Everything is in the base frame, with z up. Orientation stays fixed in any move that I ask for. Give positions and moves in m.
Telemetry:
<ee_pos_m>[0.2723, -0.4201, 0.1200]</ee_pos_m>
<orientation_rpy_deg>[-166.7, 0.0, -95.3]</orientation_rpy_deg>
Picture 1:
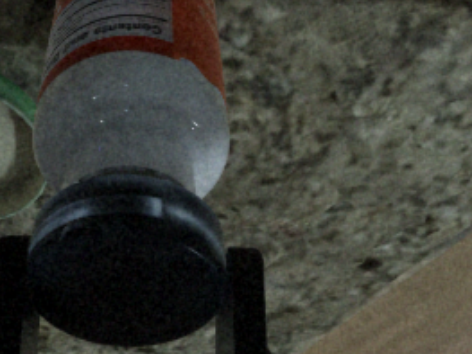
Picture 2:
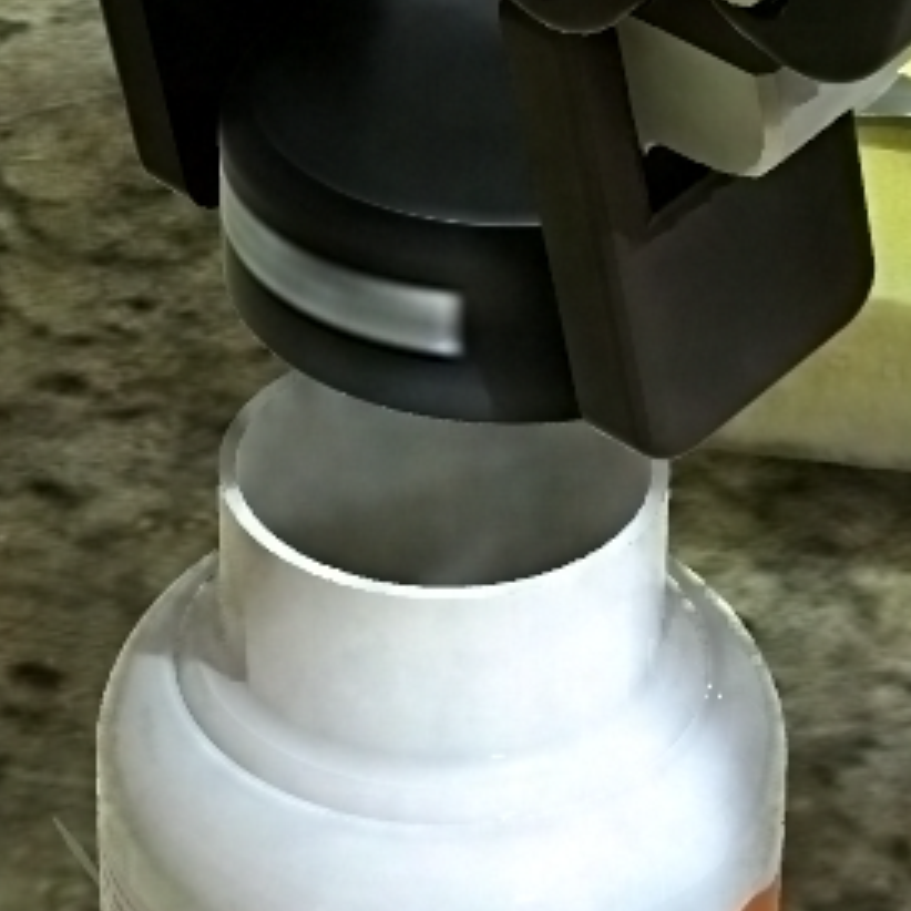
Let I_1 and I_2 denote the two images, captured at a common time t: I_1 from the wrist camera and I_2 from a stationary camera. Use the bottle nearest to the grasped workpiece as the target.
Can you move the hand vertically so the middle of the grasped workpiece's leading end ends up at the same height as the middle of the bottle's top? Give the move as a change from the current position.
[0.0000, 0.0000, -0.0137]
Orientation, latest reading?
[-166.7, 0.0, -95.3]
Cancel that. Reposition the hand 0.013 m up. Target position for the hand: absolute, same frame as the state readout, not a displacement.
[0.2723, -0.4201, 0.1330]
